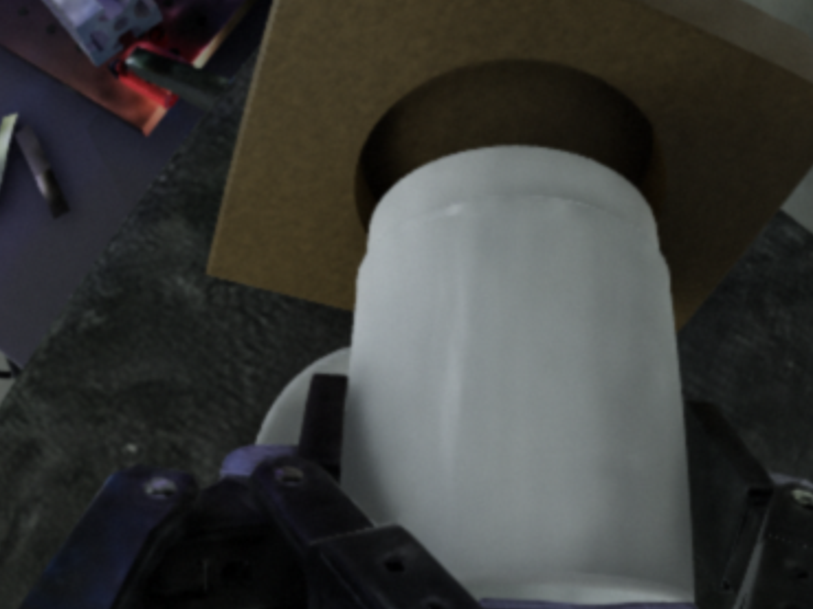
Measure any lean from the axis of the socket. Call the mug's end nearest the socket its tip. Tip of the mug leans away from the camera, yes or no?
No

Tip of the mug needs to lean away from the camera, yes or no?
Yes

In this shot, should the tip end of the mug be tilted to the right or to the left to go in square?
It should be tilted to the left.

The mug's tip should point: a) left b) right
a

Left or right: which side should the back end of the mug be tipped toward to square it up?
Right

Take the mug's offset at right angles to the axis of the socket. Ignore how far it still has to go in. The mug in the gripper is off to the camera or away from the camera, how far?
Away from the camera, 4 mm.
